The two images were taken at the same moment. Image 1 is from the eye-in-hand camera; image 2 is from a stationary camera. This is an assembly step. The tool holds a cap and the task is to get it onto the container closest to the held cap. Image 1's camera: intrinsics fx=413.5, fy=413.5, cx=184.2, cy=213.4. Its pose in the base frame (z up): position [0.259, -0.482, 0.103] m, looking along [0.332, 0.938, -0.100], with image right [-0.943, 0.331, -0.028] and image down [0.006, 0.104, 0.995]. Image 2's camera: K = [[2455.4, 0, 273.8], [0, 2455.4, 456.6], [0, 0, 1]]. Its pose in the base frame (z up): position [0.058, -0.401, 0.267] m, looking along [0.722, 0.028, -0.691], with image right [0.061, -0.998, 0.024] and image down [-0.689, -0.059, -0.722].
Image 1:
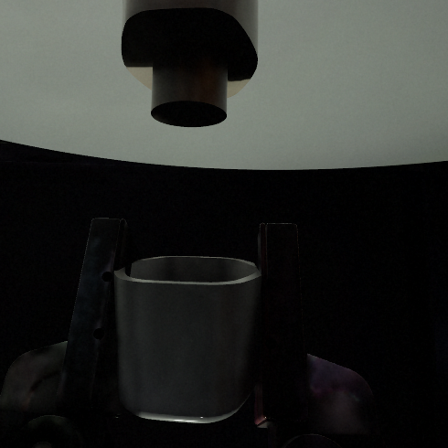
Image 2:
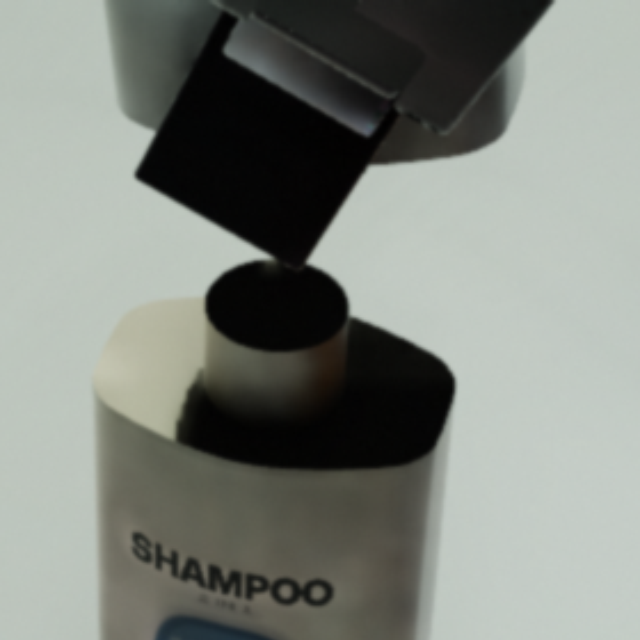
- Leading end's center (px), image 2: (319, 84)
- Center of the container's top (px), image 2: (276, 304)
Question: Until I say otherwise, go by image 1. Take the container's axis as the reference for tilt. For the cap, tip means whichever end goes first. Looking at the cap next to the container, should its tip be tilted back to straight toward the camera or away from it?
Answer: Its tip should be tilted back away from the camera.
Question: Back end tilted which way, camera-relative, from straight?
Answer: Away from the camera.
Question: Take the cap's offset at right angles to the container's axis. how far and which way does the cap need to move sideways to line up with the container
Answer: 1.5 mm left
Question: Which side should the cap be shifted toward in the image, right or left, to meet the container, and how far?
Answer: Left, 1.5 mm
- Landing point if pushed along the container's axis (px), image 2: (309, 322)
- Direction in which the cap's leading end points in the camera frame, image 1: [0.01, -1.00, 0.00]
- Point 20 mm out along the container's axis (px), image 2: (280, 175)
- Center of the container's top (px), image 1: (188, 115)
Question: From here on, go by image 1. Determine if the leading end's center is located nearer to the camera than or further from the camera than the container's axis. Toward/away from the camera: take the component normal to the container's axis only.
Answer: Nearer
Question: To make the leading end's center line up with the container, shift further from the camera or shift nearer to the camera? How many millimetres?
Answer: Further, 5.0 mm
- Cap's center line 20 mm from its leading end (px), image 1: (189, 358)
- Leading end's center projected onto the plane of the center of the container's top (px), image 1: (195, 108)
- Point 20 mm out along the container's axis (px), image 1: (186, 199)
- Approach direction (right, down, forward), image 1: [0.03, -0.99, 0.10]
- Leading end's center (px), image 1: (191, 266)
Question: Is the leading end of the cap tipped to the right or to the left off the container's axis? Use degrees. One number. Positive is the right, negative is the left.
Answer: -1
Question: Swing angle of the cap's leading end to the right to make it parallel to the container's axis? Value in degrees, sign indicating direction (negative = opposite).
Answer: 1
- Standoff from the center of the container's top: 35.3 mm
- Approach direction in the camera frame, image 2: [-0.02, 0.72, 0.69]
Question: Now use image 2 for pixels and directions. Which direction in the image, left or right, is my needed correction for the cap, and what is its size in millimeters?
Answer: Left, 4.1 mm
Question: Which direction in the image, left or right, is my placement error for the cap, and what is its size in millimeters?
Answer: Right, 4.1 mm
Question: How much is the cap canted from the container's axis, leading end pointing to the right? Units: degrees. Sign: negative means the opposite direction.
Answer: 5
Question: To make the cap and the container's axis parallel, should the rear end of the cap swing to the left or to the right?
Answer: Right
